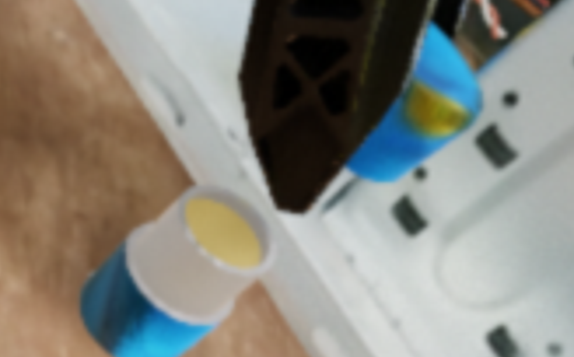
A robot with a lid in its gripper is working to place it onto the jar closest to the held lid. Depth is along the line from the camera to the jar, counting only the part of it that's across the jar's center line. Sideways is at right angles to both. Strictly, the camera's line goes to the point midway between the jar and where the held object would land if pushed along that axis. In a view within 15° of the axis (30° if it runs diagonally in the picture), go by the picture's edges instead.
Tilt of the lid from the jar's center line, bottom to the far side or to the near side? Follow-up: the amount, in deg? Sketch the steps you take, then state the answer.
If it were straight, the lid would be seen about 63° from end-on
It's seen about 70° from end-on
Its rear end leans 70 - 63 = 7° to the far side, so its bottom points to the near side
Final answer: 7 deg to the near side
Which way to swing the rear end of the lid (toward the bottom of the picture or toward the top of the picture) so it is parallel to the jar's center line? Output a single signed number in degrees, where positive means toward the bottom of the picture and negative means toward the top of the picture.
-5
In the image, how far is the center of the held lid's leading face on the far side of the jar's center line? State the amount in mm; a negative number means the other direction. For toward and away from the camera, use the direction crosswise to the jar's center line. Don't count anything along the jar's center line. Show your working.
Bottom at [342, 122], jar at [227, 229]
Gap along the axis ≈ 34.5 mm
Pushed straight on, it lands at [228, 227]
Its miss has a component of 1.4 px to the far side
Scale that way ≈ 2.59 px/mm
Offset = 1.4 / 2.59 = 0.5 mm
Final answer: +0.5
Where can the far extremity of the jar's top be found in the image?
[252, 205]
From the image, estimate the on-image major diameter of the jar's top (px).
113
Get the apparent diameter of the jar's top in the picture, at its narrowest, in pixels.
69
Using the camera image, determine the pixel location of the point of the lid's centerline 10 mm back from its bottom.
[386, 87]
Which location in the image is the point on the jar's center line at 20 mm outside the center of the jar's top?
[290, 171]
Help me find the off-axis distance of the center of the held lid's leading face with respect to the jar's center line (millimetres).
0.6
